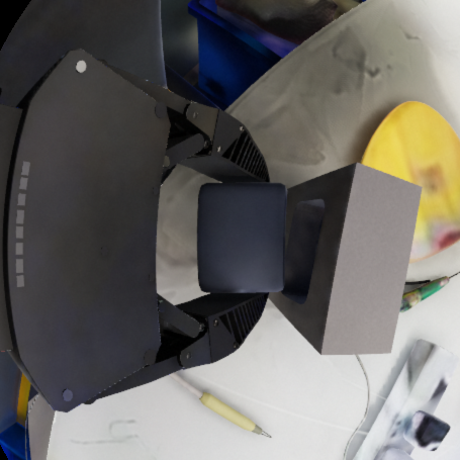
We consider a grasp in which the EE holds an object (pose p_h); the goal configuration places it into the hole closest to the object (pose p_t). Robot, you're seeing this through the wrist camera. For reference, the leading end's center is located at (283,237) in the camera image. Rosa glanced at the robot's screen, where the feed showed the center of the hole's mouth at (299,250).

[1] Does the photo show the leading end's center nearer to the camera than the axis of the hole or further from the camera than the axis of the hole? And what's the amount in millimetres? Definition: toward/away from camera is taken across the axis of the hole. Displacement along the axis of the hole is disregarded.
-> nearer, 0.2 mm

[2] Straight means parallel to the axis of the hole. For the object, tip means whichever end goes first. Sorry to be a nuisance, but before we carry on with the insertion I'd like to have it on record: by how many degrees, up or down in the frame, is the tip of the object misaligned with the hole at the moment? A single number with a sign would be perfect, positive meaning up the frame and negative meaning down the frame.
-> +9°

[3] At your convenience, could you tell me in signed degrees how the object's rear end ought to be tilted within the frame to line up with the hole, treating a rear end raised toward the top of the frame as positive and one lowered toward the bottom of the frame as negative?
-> +9°

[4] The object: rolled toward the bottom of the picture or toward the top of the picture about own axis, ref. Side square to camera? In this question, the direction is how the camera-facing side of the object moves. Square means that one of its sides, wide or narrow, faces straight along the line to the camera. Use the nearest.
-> down

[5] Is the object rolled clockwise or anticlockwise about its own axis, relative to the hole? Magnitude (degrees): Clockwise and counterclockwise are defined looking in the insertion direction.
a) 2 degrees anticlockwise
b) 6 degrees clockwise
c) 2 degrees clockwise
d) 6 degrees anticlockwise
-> c

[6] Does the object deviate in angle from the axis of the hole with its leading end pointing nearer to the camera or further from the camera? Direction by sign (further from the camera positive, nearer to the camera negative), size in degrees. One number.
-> -12

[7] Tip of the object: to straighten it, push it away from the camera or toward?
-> Away

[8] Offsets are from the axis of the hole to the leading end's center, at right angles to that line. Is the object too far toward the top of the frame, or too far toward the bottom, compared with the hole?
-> Too far toward the top
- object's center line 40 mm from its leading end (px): (219,236)
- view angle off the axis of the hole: 72 degrees
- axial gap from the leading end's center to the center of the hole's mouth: 11.8 mm
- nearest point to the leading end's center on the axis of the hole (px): (281,246)
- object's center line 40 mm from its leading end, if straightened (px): (219,225)
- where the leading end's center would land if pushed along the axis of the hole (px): (301,241)
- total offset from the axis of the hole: 5.6 mm
